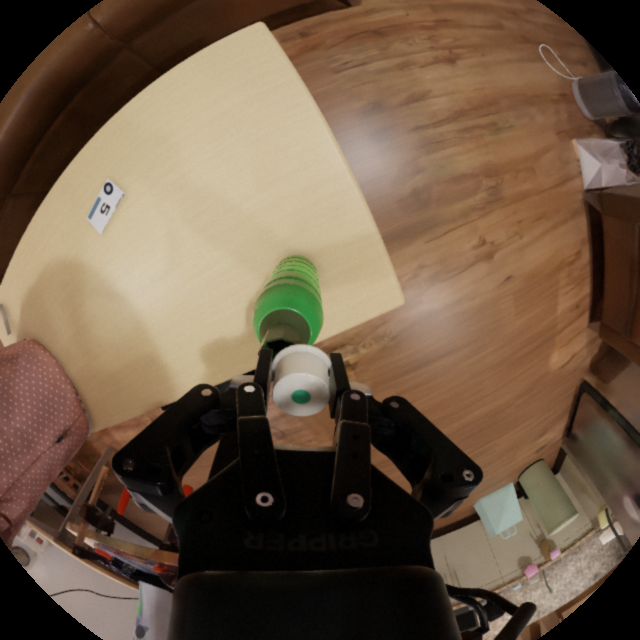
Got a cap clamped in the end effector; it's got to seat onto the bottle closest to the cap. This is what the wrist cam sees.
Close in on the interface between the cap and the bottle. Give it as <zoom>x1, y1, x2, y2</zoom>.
<zoom>200, 280, 370, 450</zoom>
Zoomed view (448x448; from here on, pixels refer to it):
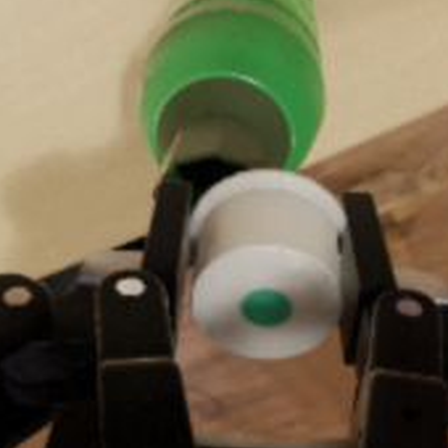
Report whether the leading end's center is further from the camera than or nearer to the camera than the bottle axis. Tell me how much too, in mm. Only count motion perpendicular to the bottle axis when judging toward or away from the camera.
4.5 mm nearer
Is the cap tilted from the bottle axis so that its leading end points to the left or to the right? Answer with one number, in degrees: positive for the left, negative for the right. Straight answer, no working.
0
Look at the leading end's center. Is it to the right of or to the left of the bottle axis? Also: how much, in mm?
14.4 mm right
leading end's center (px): (268, 237)
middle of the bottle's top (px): (211, 203)
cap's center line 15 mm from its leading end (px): (266, 280)
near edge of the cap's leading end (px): (279, 167)
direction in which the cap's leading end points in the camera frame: [-0.03, -0.43, 0.90]
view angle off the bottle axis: 32 degrees
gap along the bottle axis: 18.1 mm
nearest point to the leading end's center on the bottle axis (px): (202, 245)
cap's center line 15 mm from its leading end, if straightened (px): (266, 278)
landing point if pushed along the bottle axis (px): (271, 195)
